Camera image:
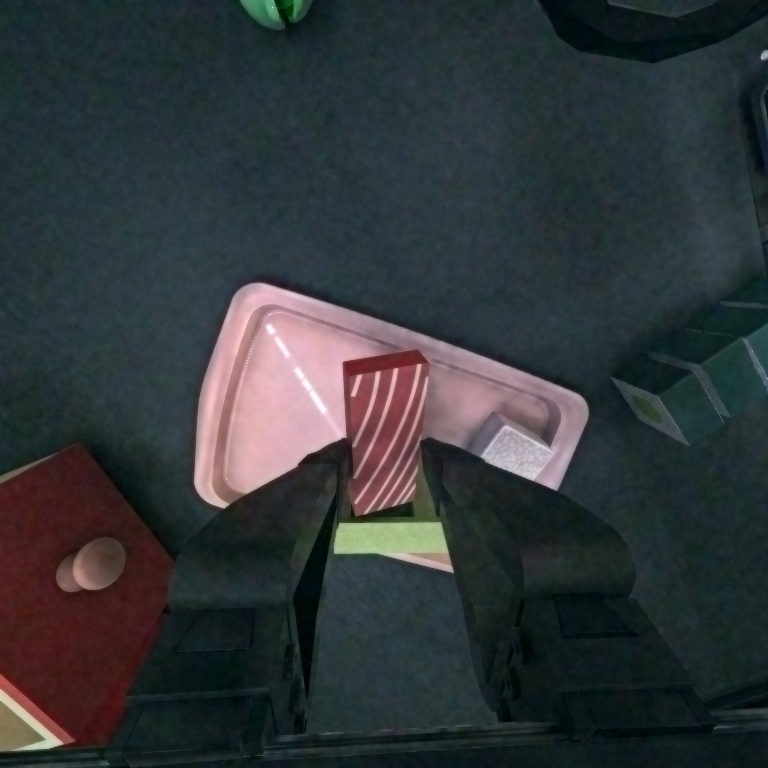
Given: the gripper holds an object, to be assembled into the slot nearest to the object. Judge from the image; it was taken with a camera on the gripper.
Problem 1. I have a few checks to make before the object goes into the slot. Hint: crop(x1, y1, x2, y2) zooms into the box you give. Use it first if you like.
crop(230, 250, 530, 550)
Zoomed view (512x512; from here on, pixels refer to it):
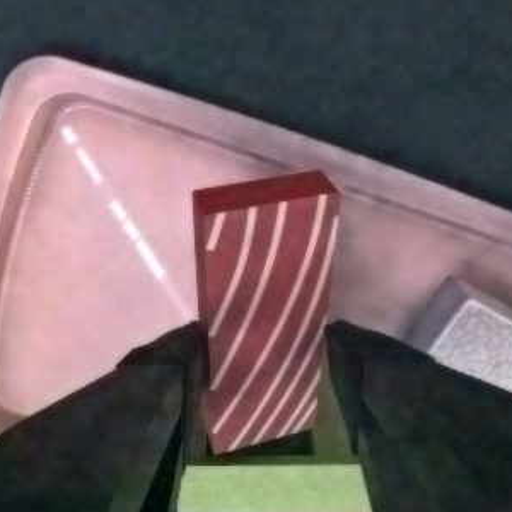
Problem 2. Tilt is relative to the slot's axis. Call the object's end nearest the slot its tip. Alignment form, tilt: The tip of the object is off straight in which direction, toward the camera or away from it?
The tip is off straight by 17° away from the camera.
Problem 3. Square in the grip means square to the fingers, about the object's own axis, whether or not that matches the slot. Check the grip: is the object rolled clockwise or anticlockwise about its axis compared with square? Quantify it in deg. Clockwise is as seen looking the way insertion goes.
17 deg anticlockwise
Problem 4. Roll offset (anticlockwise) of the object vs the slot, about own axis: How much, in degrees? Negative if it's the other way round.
18
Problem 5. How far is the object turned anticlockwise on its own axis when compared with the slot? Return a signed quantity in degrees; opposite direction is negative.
18
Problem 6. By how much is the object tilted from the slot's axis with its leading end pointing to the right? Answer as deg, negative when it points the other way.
-1
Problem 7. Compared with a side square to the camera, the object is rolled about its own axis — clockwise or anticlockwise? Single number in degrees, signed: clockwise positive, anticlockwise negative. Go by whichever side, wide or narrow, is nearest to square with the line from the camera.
-21
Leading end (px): (259,427)
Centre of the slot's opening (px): (259,442)
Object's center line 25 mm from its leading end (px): (261,362)
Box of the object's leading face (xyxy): [204, 400, 314, 457]
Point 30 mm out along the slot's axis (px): (259,340)
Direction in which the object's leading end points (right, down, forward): [-0.02, 0.82, 0.57]
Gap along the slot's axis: 3.9 mm
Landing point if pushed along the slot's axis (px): (259,440)
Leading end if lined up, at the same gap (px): (259,429)
